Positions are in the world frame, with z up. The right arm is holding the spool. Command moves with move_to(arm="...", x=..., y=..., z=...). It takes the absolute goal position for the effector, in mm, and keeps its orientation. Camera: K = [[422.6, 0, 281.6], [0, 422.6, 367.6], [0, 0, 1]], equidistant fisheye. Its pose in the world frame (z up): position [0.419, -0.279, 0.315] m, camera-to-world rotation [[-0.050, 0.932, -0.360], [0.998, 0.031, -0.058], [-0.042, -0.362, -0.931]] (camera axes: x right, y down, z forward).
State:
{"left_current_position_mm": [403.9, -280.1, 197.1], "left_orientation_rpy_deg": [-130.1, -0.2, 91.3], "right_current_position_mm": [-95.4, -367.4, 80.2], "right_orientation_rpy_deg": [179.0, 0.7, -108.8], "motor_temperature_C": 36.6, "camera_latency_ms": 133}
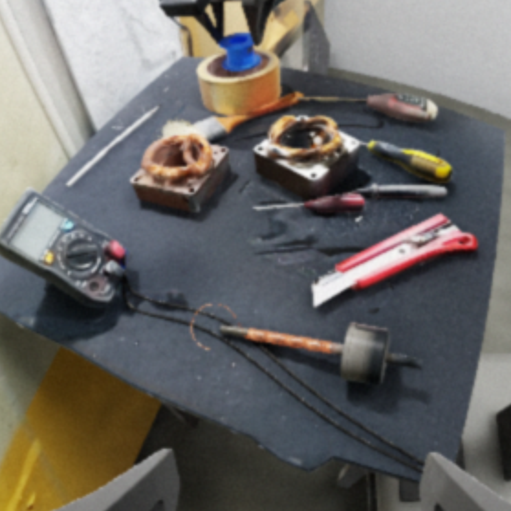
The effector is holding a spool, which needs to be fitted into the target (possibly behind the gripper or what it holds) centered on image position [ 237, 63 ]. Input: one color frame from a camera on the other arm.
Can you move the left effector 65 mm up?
move_to(arm="left", x=403.9, y=-280.1, z=262.1)
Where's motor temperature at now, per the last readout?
36.6 C
